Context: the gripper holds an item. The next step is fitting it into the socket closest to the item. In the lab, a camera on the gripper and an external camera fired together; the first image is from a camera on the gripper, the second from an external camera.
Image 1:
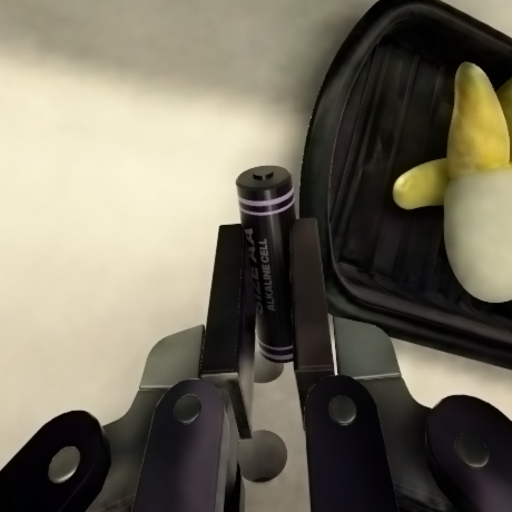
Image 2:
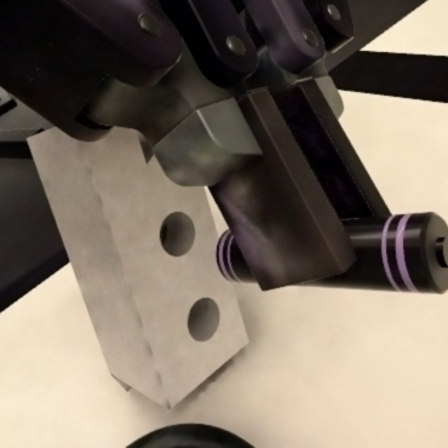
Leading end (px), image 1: (283, 343)
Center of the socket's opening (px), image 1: (260, 454)
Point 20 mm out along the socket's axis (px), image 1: (255, 390)
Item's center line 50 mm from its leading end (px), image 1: (262, 172)
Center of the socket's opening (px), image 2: (178, 234)
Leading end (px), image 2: (233, 255)
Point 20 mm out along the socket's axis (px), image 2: (219, 237)
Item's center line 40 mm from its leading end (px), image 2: (387, 252)
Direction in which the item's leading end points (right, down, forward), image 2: [-0.62, 0.13, 0.77]
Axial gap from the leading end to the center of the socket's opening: 33.4 mm
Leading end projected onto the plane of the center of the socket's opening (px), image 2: (159, 246)
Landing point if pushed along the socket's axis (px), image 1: (290, 451)
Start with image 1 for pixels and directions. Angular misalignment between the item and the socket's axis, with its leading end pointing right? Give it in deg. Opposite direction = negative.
3
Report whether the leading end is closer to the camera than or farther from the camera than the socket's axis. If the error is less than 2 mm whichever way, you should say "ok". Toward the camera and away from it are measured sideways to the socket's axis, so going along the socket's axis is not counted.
ok
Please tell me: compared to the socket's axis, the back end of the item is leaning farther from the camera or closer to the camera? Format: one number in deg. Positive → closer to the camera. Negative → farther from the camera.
4
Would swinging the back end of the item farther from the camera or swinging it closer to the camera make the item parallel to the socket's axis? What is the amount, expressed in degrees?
Farther, 4 degrees
